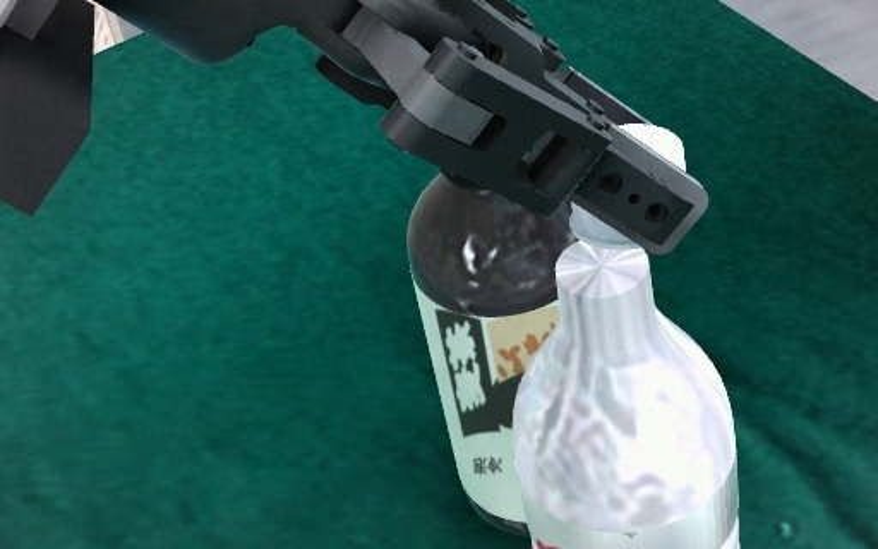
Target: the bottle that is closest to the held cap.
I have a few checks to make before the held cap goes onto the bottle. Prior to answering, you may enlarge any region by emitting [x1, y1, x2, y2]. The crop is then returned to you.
[510, 80, 790, 360]
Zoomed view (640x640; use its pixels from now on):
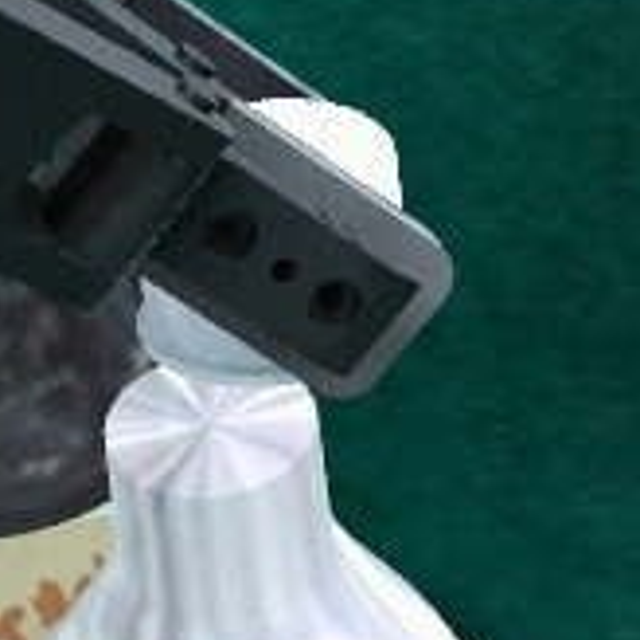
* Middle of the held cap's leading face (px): (279, 315)
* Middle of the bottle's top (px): (210, 423)
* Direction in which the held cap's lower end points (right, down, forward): [0.16, 0.86, 0.49]
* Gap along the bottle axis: 8 mm
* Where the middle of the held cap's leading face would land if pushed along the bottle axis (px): (284, 367)
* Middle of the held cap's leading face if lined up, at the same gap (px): (204, 370)

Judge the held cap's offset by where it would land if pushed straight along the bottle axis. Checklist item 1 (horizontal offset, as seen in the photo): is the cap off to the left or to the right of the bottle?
Right

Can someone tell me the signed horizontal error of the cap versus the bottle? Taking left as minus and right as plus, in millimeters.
+10 mm

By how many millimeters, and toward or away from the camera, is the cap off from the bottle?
9 mm away from the camera.

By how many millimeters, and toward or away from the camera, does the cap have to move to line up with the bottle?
9 mm toward the camera.

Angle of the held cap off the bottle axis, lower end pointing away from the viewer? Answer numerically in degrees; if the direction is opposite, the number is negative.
-12

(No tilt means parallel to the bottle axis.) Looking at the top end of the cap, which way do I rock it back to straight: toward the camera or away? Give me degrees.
Toward the camera, 12°
